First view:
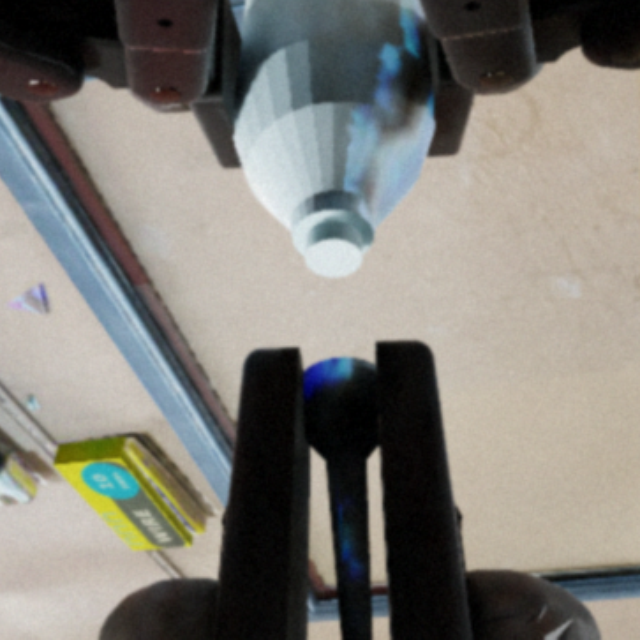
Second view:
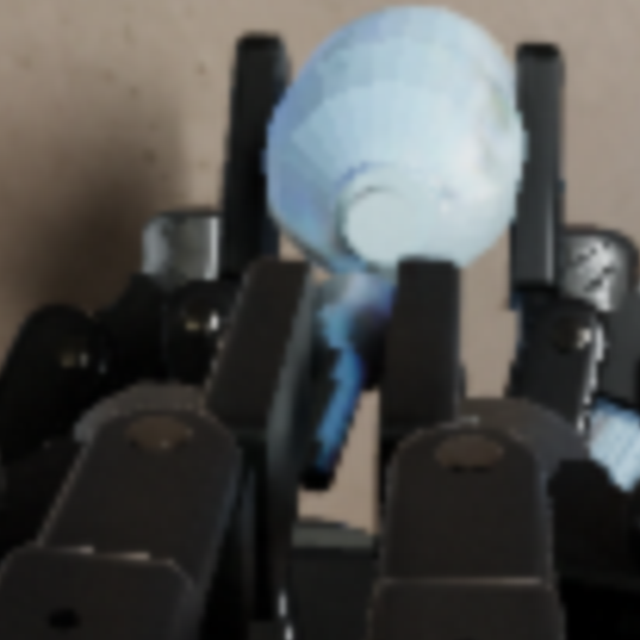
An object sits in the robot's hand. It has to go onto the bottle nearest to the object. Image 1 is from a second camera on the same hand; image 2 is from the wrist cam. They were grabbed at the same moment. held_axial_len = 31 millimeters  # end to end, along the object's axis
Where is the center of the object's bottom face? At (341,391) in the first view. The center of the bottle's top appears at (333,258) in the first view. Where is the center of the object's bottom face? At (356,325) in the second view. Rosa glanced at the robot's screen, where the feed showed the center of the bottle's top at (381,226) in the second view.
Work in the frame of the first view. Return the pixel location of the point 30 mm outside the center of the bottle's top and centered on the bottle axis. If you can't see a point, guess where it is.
(335,438)
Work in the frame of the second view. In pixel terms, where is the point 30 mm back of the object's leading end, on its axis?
(315,467)
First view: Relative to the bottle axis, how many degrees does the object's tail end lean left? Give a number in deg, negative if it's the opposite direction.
-2
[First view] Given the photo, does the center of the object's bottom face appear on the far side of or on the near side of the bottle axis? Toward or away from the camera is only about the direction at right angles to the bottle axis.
near side
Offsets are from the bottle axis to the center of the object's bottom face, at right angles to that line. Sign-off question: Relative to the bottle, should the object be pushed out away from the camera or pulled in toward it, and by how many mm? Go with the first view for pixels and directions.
Out away from the camera, 3.8 mm
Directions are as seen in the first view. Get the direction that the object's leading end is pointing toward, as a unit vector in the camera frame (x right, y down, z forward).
[0.01, -0.56, 0.83]
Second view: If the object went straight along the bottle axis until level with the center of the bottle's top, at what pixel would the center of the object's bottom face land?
(372,255)
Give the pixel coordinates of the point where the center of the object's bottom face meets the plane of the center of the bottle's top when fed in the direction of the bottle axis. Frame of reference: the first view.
(339,241)
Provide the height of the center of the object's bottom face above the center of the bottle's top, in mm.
25.7 mm
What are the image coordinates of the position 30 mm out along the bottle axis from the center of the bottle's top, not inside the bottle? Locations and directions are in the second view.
(363,306)
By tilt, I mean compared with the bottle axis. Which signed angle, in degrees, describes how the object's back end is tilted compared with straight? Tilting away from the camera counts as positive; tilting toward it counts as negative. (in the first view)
-6°
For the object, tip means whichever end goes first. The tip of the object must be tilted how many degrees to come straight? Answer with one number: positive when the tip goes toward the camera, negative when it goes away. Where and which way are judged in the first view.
+6°
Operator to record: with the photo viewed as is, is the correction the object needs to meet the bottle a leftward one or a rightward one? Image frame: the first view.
Leftward
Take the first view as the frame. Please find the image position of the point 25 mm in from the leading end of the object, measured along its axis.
(355,588)
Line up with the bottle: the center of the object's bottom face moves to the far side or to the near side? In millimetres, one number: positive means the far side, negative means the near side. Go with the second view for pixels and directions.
-3.9
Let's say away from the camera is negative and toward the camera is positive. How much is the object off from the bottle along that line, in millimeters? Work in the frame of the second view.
-3.9 mm
